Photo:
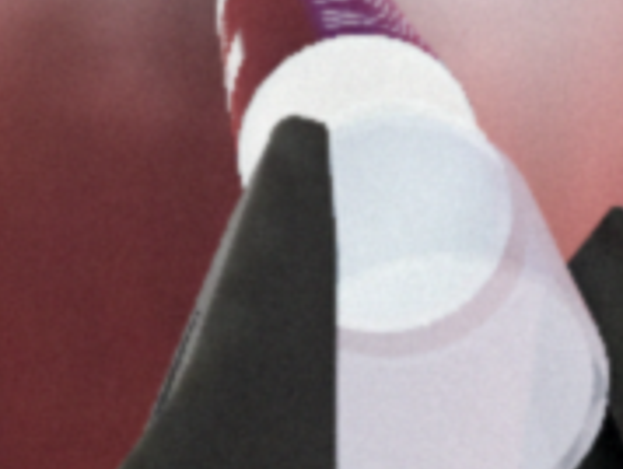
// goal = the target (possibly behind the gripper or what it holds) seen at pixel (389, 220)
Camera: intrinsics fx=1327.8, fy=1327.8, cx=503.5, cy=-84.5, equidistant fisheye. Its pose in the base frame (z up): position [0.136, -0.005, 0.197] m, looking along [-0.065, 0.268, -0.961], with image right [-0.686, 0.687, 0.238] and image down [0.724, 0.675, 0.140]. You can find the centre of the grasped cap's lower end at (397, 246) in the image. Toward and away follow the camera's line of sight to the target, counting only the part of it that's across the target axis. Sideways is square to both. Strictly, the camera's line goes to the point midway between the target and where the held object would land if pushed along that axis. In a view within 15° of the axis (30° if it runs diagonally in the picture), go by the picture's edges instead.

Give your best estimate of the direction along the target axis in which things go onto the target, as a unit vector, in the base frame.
[0.00, 0.00, -1.00]
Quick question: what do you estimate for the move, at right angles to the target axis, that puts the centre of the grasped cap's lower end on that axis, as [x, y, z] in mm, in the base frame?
[-1.0, -1.3, 0.0]
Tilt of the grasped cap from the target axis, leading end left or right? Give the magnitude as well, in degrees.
5 deg right
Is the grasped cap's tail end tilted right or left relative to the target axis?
Left
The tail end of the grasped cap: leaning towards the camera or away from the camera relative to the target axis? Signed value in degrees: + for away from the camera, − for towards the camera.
+5
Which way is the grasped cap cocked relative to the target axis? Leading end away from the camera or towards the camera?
Towards
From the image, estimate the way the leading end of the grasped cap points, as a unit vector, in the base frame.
[-0.11, -0.04, -0.99]
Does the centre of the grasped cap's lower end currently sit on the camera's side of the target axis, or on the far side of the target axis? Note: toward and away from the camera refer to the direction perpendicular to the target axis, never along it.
Far side
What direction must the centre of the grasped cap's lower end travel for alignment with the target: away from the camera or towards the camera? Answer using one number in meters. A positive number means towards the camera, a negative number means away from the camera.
+0.0016
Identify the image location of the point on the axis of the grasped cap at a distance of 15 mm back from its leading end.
(420, 338)
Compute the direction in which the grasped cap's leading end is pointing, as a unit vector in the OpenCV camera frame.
[-0.19, -0.25, 0.95]
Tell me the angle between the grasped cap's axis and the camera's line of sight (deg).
29
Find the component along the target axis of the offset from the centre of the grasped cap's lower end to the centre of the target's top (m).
0.0023
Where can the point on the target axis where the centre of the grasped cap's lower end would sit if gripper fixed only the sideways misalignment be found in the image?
(393, 229)
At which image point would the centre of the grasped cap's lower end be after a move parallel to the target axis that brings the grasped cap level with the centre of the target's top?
(393, 237)
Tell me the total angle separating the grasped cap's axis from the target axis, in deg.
7
